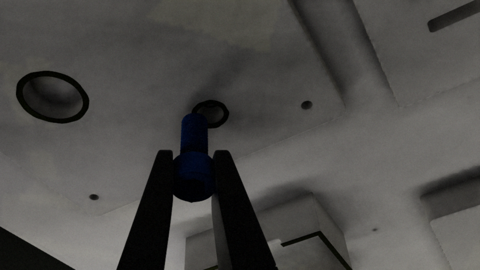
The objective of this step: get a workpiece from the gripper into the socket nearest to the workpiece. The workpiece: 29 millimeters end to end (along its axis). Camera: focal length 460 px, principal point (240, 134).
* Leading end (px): (194, 121)
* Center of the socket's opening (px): (210, 114)
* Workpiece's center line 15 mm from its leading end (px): (193, 153)
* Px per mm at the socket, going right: 3.0
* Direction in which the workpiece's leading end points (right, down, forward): [-0.06, -0.66, 0.75]
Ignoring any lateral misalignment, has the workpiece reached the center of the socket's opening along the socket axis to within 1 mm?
No
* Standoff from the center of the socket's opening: 4.5 mm
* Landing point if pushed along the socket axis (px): (195, 111)
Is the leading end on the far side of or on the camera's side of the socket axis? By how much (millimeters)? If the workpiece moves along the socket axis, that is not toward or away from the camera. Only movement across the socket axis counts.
1.1 mm to the camera's side
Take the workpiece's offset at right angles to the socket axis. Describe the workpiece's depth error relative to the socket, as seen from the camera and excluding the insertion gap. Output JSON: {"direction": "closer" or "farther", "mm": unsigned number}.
{"direction": "closer", "mm": 1.1}
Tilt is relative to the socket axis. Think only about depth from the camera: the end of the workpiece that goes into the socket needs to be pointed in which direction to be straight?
Toward the camera
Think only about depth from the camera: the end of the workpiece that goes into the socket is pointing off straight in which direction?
Away from the camera
